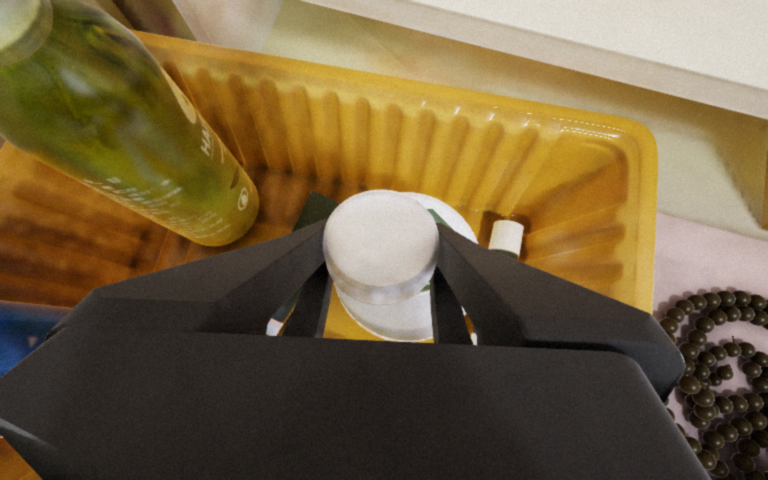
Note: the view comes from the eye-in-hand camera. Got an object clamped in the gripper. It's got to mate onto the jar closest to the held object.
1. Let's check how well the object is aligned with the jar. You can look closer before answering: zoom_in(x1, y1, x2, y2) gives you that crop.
zoom_in(230, 140, 520, 430)
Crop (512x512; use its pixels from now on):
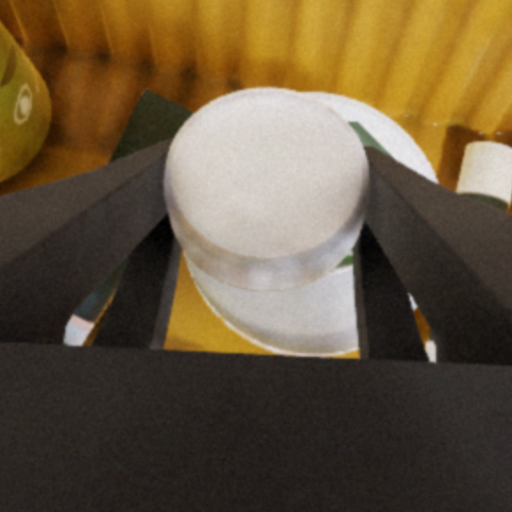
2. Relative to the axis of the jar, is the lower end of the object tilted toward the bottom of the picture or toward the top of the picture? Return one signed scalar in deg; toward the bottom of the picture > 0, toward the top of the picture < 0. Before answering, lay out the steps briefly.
Lower end at [266, 198]
10 mm back along its center line: [266, 165]
If it were straight, that would be at [266, 182]
The difference has a component of 17.5 px toward the top of the picture
At about 6.49 px/mm, that's 17.5 / 6.49 = 2.7 mm
Its upper end leans asin(2.7 / 10) = 16° that way, so its lower end points toward the bottom of the picture
Answer: 16
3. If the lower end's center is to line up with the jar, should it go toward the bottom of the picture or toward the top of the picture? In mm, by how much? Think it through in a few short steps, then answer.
Lower end at [266, 198], jar at [329, 184]
Gap along the axis ≈ 15.3 mm
Pushed straight on, it lands at [267, 217]
Its miss has a component of 33.9 px toward the bottom of the picture
Scale that way ≈ 5.27 px/mm
Offset = 33.9 / 5.27 = 6.4 mm
Answer: 6.4 mm up
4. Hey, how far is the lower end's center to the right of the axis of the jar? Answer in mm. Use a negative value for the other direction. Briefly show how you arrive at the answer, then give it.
Lower end at [266, 198], jar at [329, 184]
Gap along the axis ≈ 15.3 mm
Pushed straight on, it lands at [267, 217]
Its miss has a component of 62.9 px to the left
Scale that way ≈ 5.41 px/mm
Offset = 62.9 / 5.41 = 11.6 mm
Answer: -11.6
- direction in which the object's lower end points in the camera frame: [-0.01, 0.51, 0.86]
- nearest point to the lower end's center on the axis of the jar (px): [337, 160]
